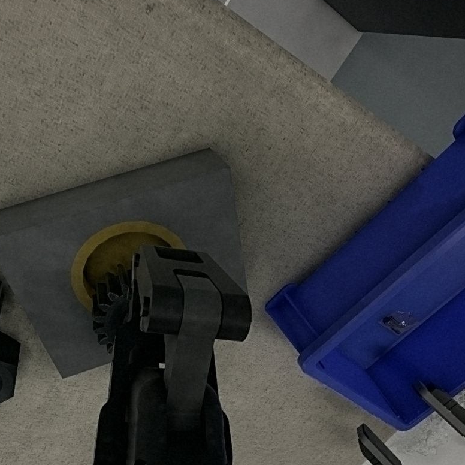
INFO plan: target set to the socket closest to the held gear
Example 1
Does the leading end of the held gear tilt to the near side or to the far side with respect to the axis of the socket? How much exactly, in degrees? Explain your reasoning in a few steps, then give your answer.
Leading end at [139, 299]
10 mm back along its center line: [141, 310]
If it were straight, that would be at [142, 311]
The difference has a component of 1.0 px to the near side
At about 1.49 px/mm, that's 1.0 / 1.49 = 0.7 mm
Its rear end leans asin(0.7 / 10) = 4° that way, so its leading end points to the far side
Answer: Far side, 4°

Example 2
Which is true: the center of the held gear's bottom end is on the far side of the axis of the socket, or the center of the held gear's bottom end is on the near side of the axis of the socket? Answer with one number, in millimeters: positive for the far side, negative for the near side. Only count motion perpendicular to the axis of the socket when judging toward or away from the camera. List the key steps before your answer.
Leading end at [139, 299], socket at [132, 274]
Gap along the axis ≈ 3.3 mm
Pushed straight in, it lands at [138, 296]
Its miss has a component of 22.3 px to the far side
Scale that way ≈ 1.51 px/mm
Offset = 22.3 / 1.51 = 14.8 mm
Answer: 14.8
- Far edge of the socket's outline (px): [141, 311]
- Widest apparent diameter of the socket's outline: 98 px
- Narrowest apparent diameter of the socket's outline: 80 px
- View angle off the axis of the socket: 35°
